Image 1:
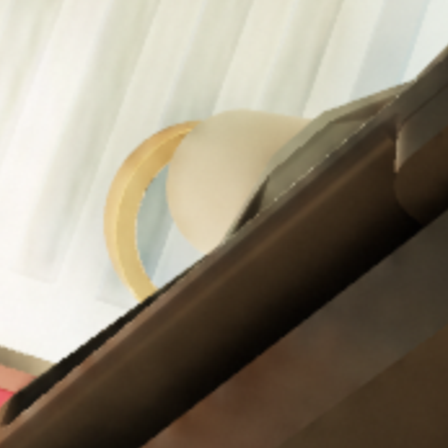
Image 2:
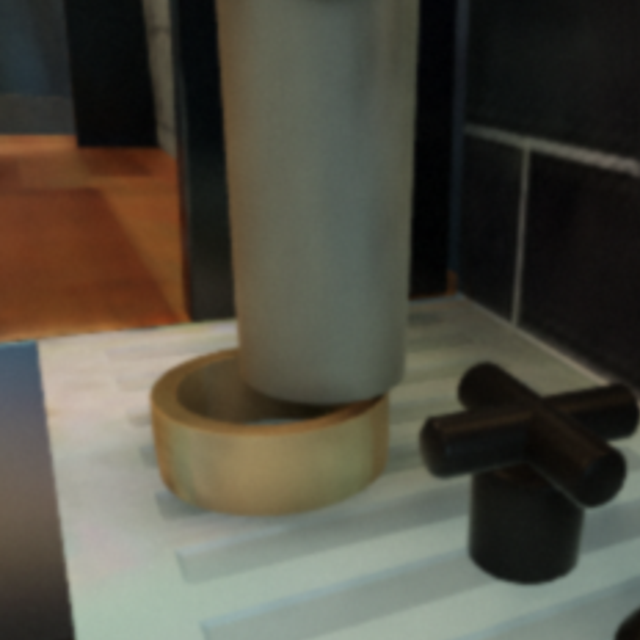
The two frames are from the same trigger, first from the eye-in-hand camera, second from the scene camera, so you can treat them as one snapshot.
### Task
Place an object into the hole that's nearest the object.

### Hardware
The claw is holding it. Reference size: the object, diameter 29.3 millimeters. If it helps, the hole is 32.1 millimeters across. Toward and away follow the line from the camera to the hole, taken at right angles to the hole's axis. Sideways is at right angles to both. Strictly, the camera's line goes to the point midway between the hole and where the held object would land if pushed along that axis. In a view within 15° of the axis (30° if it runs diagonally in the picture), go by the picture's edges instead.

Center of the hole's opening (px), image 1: (219, 229)
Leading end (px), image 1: (240, 185)
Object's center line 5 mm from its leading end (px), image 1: (248, 188)
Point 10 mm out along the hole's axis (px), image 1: (232, 236)
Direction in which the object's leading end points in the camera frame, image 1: [-0.26, 0.03, 0.97]
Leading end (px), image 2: (324, 370)
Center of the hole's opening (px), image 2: (273, 383)
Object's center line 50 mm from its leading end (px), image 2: (320, 73)
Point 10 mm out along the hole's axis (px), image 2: (270, 330)
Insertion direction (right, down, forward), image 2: [-0.07, 0.90, 0.42]
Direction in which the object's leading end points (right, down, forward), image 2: [-0.09, 0.89, 0.44]
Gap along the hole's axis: 0.0014 m
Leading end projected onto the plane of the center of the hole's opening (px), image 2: (325, 377)
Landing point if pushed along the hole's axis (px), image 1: (238, 184)
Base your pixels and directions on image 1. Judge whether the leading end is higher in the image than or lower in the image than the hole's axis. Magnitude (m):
Higher, 0.0093 m
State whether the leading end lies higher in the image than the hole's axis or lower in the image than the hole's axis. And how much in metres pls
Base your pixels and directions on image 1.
Higher, 0.0093 m
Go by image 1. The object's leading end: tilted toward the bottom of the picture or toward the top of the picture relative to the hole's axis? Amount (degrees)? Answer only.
Down, 1°
